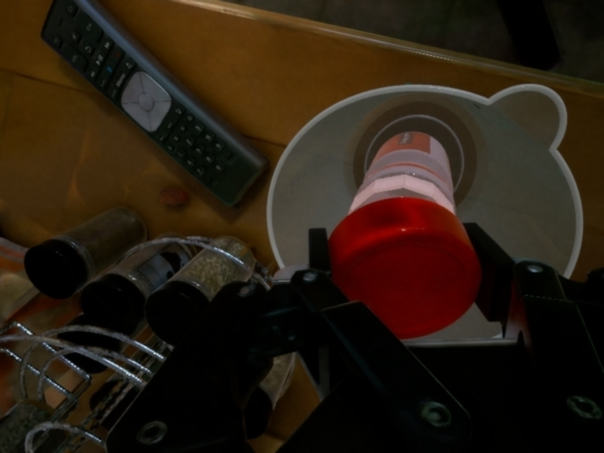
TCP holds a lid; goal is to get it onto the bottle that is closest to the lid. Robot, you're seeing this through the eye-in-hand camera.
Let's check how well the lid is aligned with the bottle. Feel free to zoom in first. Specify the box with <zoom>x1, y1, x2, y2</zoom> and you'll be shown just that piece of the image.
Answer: <zoom>270, 130, 500, 360</zoom>
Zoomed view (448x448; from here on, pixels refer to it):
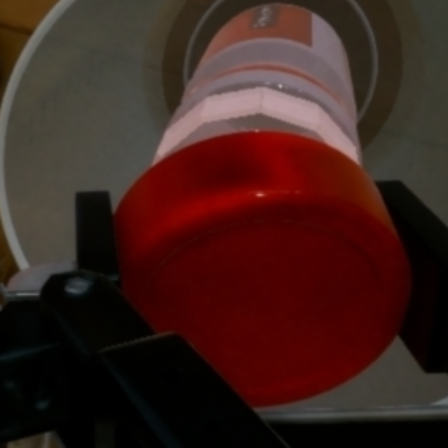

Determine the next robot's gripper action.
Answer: Swing the lid's tail end 13.5 degrees left and 12.9 degrees toward the camera, pivoting on its leading end. Then slide it straight on.
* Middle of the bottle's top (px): x=250, y=214
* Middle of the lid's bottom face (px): x=243, y=245
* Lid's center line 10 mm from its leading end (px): x=251, y=279

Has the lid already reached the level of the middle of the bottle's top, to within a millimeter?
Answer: No
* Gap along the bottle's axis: 15.8 mm
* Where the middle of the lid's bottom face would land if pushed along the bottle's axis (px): x=247, y=213
